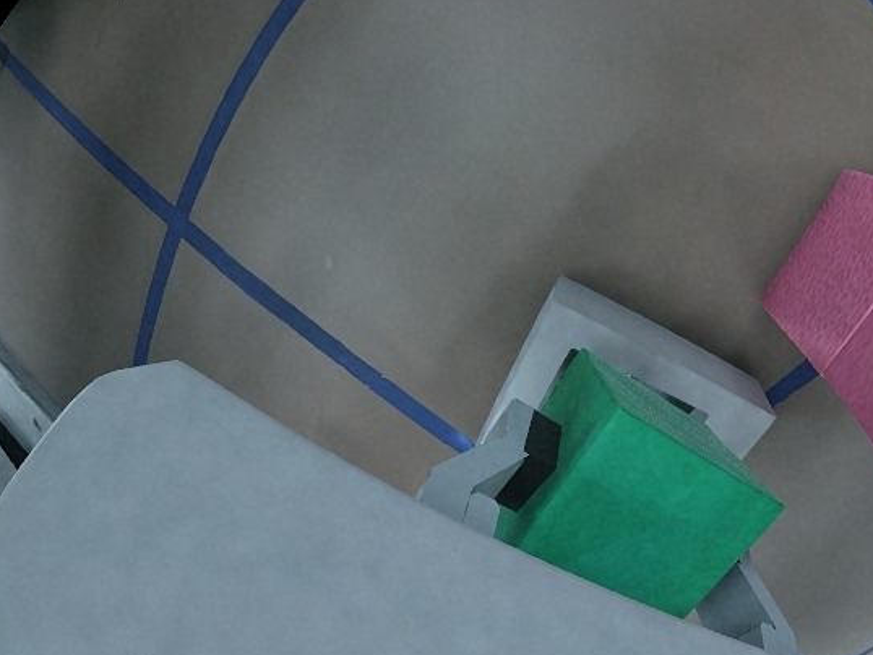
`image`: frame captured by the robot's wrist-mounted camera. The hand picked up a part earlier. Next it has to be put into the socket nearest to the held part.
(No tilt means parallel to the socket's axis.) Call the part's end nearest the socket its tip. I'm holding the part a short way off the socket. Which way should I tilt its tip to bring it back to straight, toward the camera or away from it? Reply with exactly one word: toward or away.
toward
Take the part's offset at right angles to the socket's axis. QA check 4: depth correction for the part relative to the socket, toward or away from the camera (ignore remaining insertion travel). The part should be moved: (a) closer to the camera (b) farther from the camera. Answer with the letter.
b
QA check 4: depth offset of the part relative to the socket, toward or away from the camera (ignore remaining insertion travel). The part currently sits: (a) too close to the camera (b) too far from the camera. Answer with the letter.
a
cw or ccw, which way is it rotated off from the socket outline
cw
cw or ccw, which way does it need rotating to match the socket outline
ccw
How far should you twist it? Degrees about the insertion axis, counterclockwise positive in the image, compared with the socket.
+7
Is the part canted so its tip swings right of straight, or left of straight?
Left
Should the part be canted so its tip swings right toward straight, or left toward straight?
Right
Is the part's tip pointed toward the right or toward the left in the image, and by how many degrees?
Toward the left, 8°
